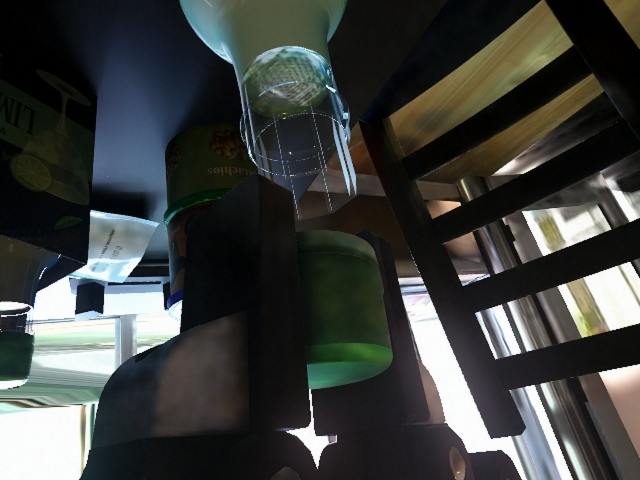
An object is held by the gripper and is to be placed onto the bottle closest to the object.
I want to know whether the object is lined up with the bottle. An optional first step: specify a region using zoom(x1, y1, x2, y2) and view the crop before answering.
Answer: zoom(120, 80, 480, 440)
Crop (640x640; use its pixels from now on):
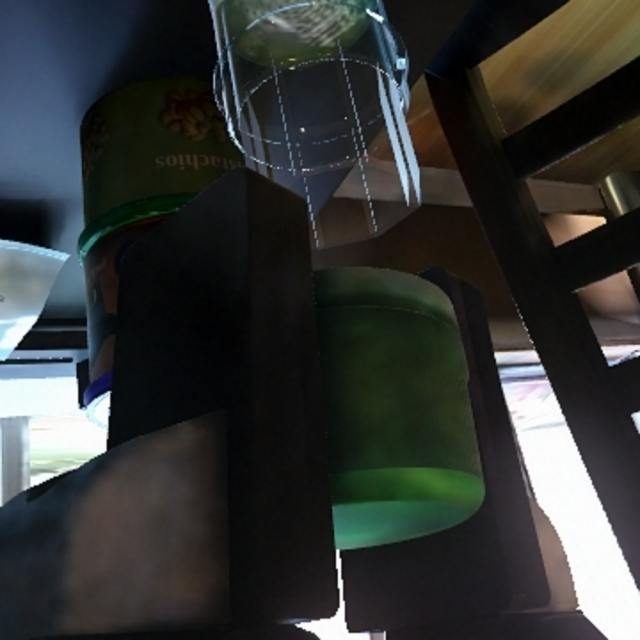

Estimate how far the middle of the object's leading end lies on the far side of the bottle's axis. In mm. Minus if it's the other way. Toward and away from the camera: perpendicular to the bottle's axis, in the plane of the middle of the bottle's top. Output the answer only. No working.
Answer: -2.3

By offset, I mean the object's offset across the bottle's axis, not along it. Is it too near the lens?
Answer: Yes

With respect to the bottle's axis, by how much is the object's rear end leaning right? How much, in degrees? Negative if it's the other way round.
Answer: -4

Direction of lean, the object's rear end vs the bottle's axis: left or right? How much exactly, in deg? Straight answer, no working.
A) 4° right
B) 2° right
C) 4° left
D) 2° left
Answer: C

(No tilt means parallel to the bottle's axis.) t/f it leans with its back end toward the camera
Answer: true

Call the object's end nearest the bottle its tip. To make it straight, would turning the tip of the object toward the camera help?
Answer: Yes
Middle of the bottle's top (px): x=340, y=207
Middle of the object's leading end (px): x=334, y=328
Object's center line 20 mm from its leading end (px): x=355, y=521
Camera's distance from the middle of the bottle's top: 8.3 cm
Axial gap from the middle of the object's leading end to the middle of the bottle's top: 15.5 mm
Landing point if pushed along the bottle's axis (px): x=309, y=204
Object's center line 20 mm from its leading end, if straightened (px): x=372, y=522
